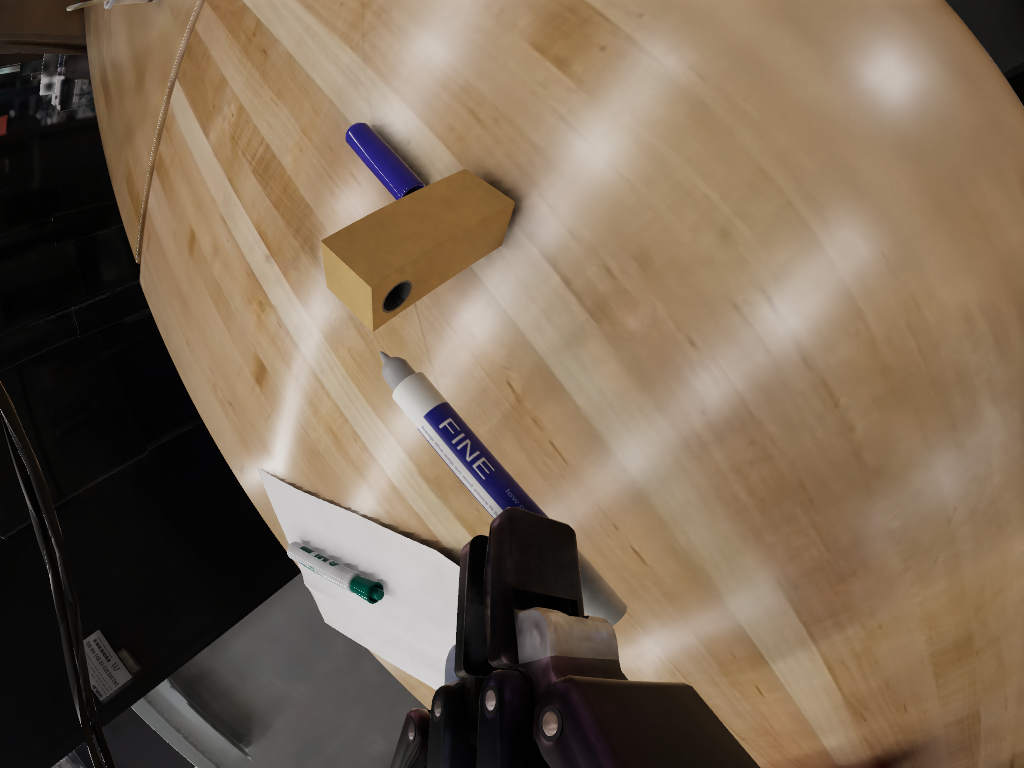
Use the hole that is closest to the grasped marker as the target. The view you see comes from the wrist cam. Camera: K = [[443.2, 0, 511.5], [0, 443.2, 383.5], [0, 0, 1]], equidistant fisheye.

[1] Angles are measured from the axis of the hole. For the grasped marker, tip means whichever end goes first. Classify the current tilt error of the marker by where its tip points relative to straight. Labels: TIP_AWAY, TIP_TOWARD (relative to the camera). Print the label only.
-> TIP_AWAY
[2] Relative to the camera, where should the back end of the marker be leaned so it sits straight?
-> Away from the camera
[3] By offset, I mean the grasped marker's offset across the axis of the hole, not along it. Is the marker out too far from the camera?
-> Yes
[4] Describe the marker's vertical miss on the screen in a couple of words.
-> Too far down
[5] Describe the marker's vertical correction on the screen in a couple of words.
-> Move it up
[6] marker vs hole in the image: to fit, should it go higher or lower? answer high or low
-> high
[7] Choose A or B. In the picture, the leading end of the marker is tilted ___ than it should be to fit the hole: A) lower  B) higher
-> B
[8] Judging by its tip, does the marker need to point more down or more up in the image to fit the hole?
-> down
